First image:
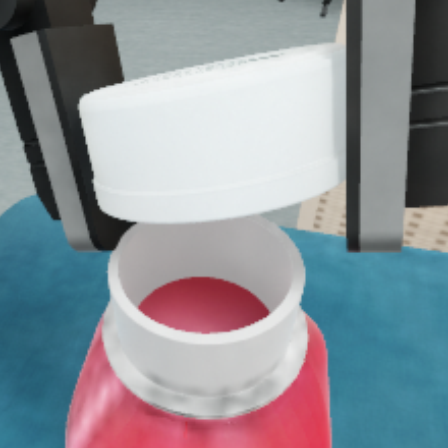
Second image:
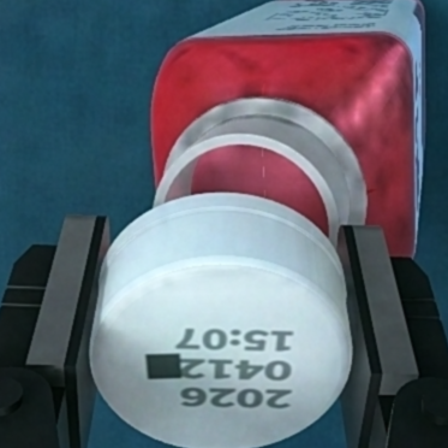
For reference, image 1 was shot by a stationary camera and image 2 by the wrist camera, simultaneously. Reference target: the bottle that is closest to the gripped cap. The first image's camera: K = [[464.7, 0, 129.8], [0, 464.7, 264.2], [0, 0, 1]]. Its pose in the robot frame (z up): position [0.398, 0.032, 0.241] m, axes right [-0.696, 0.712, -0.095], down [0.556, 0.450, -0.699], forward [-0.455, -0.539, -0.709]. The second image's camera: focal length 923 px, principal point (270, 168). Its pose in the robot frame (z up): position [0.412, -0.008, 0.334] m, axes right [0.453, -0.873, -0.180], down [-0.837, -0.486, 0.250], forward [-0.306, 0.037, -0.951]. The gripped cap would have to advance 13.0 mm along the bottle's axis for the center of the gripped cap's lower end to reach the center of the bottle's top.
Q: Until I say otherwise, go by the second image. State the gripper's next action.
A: Swing the gripped cap's rear end 12° to the left and 18° toward the top of the picture, pivoting on its leading end. Shift the gripped cap 6.9 mm toward the top of the picture. Then push it straight on.
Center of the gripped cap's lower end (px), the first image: (218, 179)
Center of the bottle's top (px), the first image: (203, 263)
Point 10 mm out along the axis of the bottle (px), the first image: (204, 219)
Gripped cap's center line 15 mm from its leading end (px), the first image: (206, 83)
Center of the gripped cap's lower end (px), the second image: (222, 292)
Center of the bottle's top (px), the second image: (244, 227)
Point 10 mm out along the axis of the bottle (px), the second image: (231, 246)
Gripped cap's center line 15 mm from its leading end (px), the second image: (221, 357)
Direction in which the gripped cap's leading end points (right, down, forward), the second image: [-0.04, -0.55, 0.84]
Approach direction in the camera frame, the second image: [0.18, -0.25, 0.95]
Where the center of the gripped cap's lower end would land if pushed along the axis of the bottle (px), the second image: (239, 264)
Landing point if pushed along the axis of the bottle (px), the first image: (215, 237)
